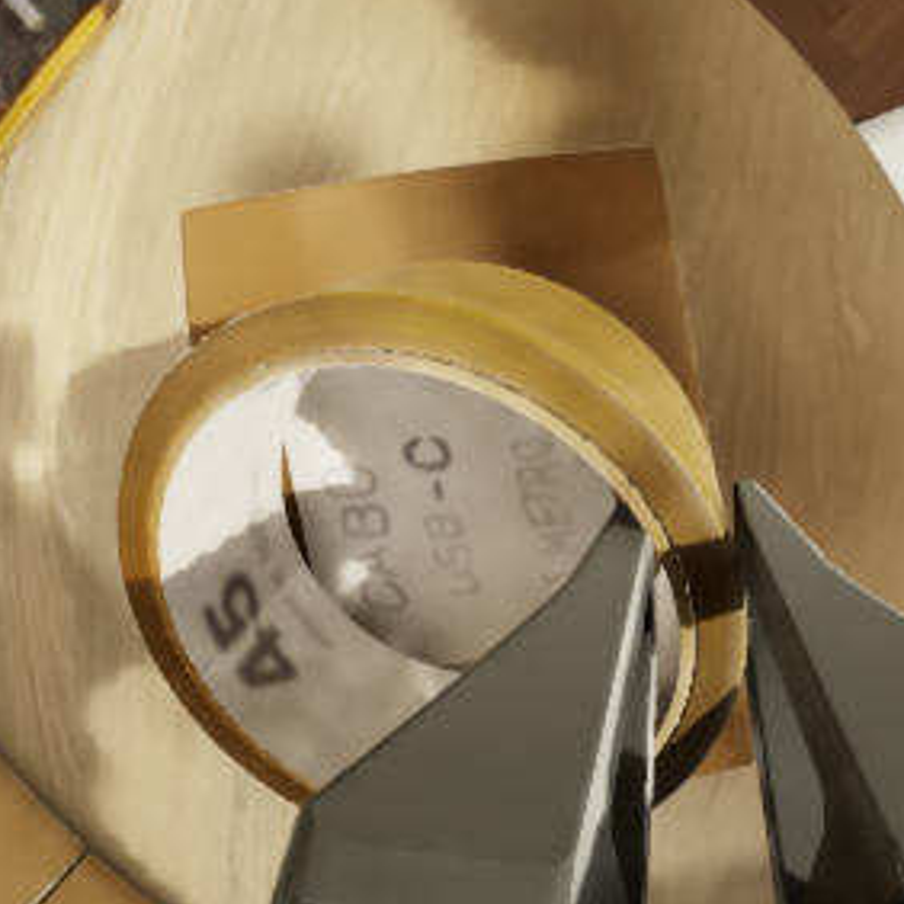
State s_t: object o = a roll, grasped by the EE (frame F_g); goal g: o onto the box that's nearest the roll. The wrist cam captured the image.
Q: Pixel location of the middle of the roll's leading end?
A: [465, 511]
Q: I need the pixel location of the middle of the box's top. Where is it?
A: [456, 524]
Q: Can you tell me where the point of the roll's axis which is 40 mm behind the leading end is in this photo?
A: [405, 621]
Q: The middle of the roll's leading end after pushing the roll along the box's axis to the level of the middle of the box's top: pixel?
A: [473, 495]
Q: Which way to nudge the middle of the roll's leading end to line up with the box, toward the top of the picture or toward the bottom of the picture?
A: Down
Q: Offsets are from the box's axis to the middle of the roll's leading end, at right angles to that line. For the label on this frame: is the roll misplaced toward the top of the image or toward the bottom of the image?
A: Top
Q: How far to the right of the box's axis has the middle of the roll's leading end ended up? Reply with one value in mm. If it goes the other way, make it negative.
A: 3.8
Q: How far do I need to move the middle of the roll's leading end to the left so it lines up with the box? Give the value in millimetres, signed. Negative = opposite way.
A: 3.8
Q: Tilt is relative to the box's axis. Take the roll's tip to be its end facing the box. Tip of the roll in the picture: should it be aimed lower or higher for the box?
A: lower
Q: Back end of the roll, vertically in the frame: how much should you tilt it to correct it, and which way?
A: 11°, up
